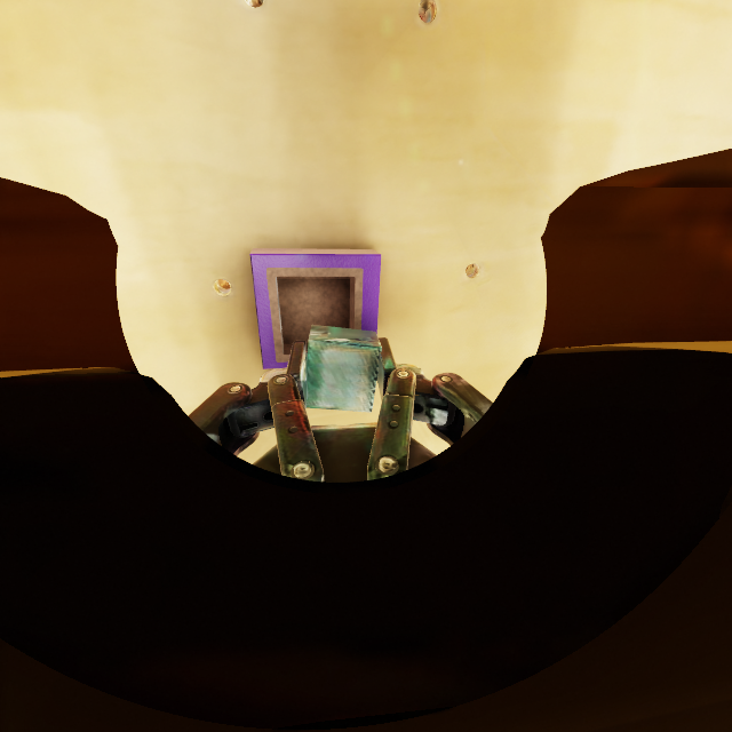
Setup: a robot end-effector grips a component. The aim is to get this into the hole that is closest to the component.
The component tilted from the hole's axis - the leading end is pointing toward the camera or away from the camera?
away

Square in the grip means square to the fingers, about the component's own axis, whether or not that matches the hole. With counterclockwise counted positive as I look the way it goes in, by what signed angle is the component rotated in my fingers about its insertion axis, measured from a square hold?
-8°

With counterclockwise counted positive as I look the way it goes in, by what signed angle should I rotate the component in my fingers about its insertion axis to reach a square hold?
8°

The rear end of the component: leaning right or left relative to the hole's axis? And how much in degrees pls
left, 7 deg

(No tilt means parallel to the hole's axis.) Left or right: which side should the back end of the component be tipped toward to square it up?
Right

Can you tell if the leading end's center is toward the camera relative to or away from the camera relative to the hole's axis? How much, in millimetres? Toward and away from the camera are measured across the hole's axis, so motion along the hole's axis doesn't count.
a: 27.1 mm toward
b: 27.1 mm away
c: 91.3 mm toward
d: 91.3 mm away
b

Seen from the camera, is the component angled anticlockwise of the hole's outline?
No

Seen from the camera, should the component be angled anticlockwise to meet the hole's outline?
Yes
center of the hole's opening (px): (317, 316)
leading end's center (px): (340, 358)
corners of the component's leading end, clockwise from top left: (311, 323), (376, 330), (367, 390), (307, 385)
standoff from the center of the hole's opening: 6.6 mm
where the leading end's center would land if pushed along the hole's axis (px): (339, 354)
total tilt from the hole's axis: 8 deg
